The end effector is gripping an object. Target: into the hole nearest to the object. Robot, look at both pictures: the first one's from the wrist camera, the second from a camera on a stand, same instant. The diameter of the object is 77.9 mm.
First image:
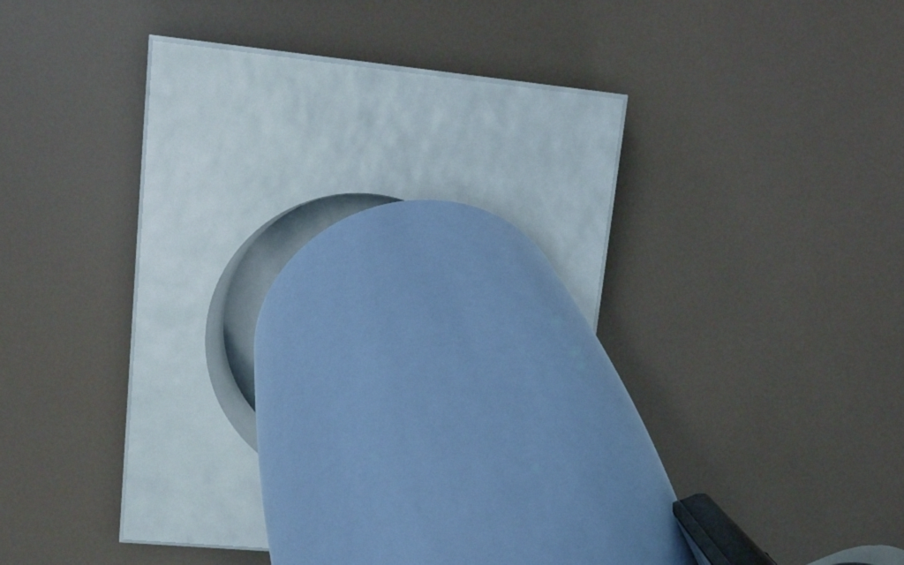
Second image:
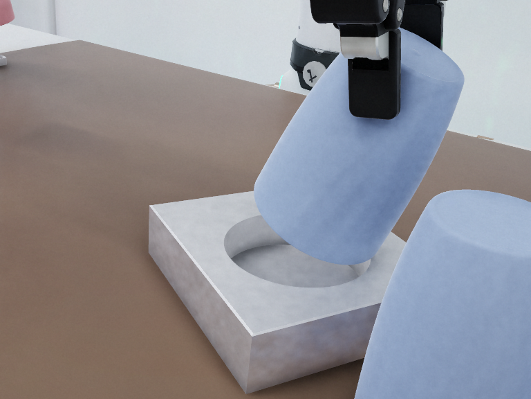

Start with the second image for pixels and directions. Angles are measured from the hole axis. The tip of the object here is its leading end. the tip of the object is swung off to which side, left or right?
left

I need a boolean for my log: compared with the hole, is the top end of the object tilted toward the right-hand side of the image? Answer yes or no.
yes

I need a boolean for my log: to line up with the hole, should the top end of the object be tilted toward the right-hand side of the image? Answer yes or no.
no

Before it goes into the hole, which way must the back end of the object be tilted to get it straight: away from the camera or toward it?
The back end must be tilted 10° away from the camera.

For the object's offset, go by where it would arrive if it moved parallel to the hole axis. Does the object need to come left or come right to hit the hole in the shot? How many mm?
Left, 8.7 mm

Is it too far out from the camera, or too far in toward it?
Too far out from the camera, 12.0 mm.
